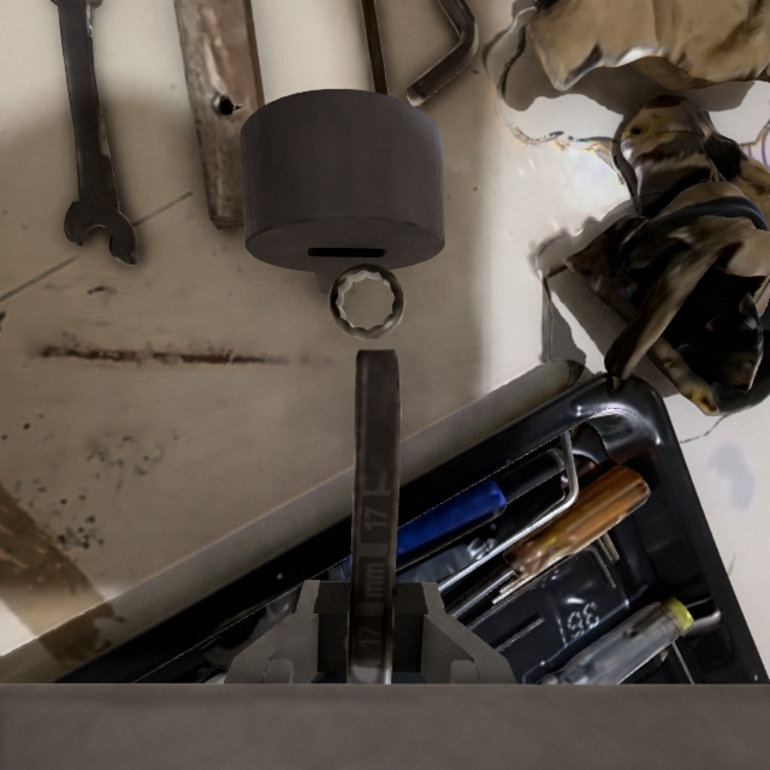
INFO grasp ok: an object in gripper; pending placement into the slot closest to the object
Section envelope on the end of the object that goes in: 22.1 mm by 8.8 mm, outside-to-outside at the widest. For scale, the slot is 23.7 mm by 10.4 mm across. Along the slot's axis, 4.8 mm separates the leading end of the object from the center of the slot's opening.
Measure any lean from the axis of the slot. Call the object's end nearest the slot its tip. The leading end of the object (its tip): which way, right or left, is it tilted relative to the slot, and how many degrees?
Right, 4°
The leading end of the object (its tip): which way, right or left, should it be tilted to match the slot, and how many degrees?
Left, 4°
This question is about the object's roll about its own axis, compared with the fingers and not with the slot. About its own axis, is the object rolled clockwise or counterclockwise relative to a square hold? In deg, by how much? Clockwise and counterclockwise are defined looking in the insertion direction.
Counterclockwise, 8 degrees
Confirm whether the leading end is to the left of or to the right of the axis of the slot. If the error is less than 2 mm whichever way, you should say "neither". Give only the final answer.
Right
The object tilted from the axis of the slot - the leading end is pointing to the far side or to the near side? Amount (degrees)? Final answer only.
Far side, 1 degree
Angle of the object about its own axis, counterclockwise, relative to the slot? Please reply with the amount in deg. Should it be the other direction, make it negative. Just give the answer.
16
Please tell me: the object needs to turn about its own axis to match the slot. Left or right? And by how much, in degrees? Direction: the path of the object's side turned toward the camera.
Right, 16 degrees
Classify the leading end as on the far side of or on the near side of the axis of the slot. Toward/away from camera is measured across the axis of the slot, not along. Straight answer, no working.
Near side
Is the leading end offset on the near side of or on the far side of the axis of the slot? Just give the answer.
Near side
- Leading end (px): (367, 265)
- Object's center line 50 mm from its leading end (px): (364, 433)
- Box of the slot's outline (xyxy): [307, 247, 389, 257]
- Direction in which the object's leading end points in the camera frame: [0.03, -1.00, -0.05]
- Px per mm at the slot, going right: 3.3
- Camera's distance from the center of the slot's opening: 12.7 cm
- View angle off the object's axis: 76 degrees
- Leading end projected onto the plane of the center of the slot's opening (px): (367, 248)
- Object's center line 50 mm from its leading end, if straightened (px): (374, 432)
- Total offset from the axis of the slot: 7.5 mm
